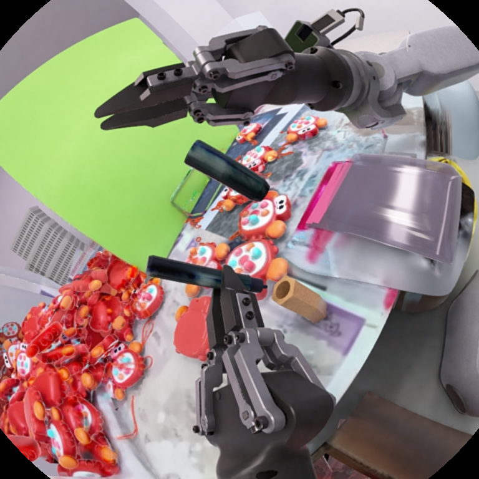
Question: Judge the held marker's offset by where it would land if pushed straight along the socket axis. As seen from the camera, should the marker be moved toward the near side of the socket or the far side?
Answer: far
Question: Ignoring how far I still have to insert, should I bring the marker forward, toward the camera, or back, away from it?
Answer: I should bring it back.
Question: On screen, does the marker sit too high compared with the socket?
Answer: No
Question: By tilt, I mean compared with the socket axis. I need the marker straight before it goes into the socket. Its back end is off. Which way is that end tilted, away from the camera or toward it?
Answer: Toward the camera.
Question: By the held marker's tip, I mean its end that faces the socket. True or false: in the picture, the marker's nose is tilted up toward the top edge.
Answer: True
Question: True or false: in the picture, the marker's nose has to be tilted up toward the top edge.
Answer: False
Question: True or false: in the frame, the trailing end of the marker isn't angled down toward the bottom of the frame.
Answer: False
